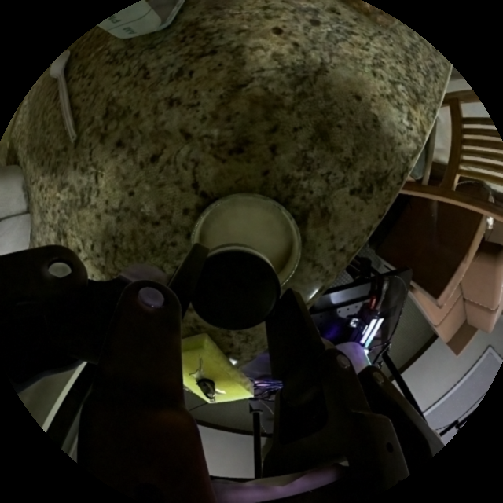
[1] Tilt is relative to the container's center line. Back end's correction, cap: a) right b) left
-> b
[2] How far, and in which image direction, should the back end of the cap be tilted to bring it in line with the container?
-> 6° to the left
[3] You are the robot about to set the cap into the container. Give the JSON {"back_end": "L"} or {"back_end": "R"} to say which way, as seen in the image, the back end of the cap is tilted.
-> {"back_end": "R"}
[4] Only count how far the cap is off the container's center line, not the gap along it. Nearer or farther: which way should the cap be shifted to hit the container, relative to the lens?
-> Nearer
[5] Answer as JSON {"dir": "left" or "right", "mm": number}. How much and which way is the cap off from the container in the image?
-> {"dir": "left", "mm": 4.9}
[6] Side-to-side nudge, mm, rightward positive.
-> 4.9 mm
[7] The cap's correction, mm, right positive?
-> 4.9 mm
